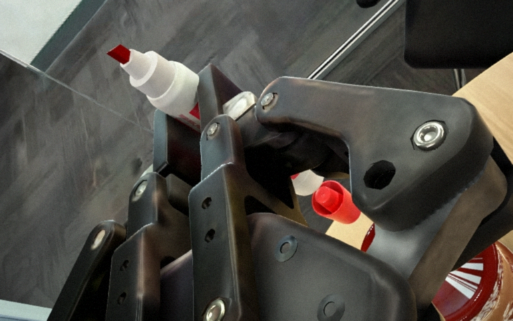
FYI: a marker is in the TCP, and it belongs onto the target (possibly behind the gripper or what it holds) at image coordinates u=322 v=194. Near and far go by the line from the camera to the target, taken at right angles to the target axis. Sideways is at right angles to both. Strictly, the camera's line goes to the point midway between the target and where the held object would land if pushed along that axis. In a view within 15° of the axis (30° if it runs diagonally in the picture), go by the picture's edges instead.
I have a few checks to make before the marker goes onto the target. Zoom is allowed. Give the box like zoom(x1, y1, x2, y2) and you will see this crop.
zoom(270, 130, 370, 230)
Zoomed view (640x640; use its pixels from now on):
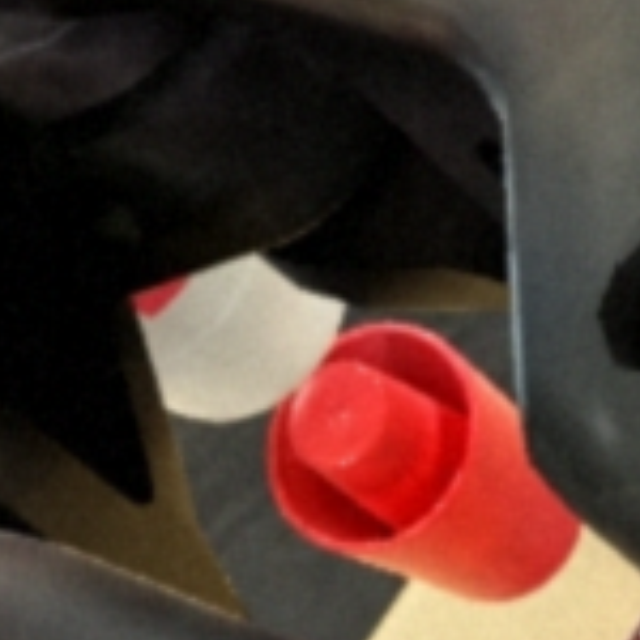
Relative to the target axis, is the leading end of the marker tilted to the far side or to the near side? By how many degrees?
far side, 0.9°
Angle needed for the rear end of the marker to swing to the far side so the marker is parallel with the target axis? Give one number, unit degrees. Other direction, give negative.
0.9
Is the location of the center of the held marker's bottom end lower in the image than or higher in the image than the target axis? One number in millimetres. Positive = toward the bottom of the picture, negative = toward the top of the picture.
-3.0
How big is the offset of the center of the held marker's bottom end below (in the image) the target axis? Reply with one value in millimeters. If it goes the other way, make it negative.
-3.0
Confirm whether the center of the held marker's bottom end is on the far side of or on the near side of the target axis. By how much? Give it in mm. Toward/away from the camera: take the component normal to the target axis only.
near side, 1.7 mm
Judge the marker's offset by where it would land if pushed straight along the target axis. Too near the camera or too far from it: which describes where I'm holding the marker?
Too near the camera.
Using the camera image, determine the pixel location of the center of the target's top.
(334,414)
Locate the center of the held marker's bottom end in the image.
(241,306)
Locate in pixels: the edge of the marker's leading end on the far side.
(160,255)
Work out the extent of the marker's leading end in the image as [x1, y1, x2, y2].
[136, 190, 351, 424]
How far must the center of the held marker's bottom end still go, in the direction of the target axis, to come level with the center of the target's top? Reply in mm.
18.7 mm
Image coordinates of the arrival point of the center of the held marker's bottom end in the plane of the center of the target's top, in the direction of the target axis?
(370,390)
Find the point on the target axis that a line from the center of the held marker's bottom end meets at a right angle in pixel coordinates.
(203,331)
